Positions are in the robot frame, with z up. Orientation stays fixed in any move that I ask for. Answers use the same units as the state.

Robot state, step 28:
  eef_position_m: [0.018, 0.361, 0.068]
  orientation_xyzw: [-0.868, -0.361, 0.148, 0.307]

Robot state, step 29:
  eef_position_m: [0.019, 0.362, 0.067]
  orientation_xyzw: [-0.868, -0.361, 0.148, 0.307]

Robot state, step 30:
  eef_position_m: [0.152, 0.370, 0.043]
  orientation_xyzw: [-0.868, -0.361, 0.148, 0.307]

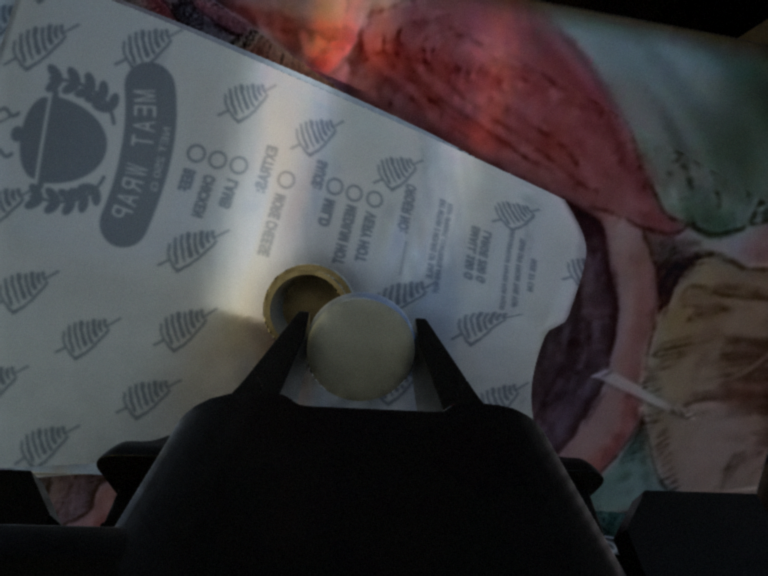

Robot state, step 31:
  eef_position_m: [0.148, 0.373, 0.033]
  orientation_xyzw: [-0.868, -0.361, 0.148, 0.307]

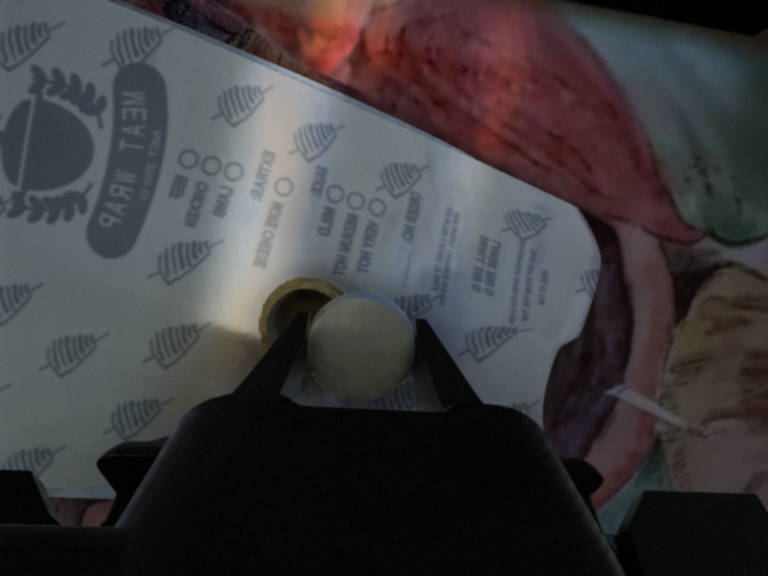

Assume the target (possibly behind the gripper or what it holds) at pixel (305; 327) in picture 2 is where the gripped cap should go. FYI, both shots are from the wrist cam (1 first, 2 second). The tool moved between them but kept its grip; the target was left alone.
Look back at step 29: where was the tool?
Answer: [0.019, 0.362, 0.067]
